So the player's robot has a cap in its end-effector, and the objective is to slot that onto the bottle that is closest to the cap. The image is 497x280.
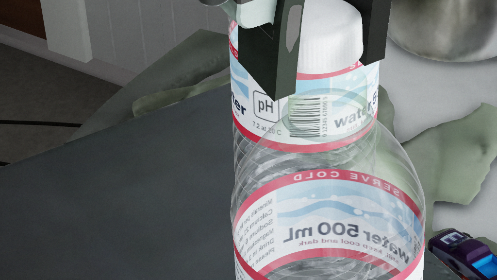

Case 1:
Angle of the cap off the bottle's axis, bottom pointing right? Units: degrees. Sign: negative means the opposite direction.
1.0
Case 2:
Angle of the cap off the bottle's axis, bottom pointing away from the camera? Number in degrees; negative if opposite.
-1.5
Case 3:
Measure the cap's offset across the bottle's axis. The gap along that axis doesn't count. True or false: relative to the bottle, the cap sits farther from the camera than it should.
True
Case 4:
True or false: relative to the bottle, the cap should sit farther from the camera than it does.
False
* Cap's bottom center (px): [316, 50]
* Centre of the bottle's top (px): [327, 112]
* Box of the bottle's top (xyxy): [282, 86, 373, 138]
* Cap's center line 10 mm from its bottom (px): [315, 20]
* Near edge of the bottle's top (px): [327, 139]
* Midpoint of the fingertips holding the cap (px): [309, 60]
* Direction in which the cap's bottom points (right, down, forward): [0.06, 0.82, 0.56]
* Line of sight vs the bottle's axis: 55.4°
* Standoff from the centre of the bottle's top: 21 mm
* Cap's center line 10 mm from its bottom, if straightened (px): [316, 20]
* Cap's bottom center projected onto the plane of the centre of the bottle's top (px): [317, 107]
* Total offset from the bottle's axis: 4 mm
